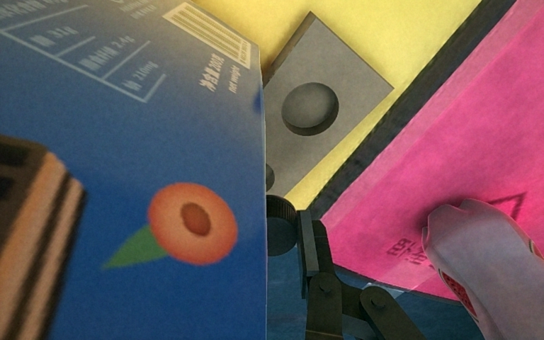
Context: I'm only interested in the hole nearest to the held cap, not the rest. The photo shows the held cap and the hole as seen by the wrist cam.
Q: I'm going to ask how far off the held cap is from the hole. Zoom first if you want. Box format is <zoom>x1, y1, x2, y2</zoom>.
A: <zoom>200, 120, 360, 280</zoom>
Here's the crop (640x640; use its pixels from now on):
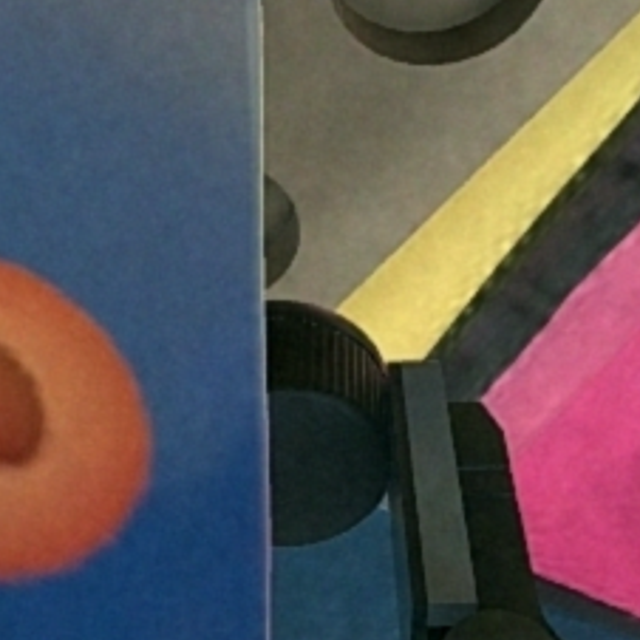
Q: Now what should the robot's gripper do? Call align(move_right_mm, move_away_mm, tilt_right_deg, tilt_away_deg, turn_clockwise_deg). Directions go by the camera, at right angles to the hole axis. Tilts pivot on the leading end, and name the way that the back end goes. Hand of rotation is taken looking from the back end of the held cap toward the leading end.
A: align(-11.3, -0.2, 4, 6, 0)
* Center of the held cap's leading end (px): [280, 383]
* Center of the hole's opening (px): [201, 235]
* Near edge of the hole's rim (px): [197, 155]
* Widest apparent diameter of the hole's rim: 197 px
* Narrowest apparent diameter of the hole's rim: 152 px
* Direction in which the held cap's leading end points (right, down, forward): [0.02, -0.53, 0.85]
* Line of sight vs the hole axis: 39°
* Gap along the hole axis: 33.1 mm
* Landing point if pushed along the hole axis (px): [270, 235]
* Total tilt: 7°
